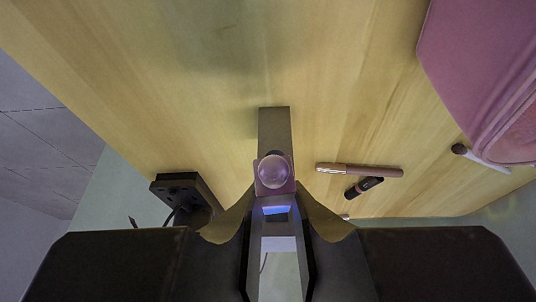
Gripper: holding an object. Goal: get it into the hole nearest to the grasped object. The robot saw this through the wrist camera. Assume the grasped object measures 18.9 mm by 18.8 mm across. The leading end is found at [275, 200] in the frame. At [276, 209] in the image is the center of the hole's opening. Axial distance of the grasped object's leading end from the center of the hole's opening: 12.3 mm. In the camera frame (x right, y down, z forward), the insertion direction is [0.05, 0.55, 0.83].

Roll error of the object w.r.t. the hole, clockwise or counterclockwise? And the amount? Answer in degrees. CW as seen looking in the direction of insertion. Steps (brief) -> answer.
Across its leading end, its midline runs from [262, 202] to [287, 198]
Matched to the hole, that would run from [262, 200] to [287, 200]
So it's rolled about 6° counterclockwise
=> 6 deg counterclockwise
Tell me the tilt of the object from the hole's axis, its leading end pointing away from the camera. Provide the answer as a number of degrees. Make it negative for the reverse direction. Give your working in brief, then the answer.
Leading end at [275, 200]
50 mm back along its center line: [274, 184]
If it were straight, that would be at [273, 166]
The difference has a component of 16.9 px towards the camera
At about 1.62 px/mm, that's 16.9 / 1.62 = 10.4 mm
Its back end leans asin(10.4 / 50) = 12° that way, so its leading end points away from the camera
=> 12
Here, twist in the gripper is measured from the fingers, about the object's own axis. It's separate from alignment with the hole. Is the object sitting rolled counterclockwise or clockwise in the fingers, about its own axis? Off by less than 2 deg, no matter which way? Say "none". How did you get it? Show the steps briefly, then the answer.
Across its leading end, its midline runs from [262, 202] to [287, 198]
Square in the fingers, that would run from [262, 200] to [287, 200]
So it's rolled about 6° counterclockwise
=> counterclockwise
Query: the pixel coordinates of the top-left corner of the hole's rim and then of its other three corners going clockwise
[263, 198], [288, 197], [290, 222], [263, 222]
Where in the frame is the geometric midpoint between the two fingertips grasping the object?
[275, 179]
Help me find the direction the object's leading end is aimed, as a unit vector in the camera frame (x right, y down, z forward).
[0.04, 0.36, 0.93]
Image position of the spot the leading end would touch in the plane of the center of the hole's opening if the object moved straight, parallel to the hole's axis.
[275, 206]
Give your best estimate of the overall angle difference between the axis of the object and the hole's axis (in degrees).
12
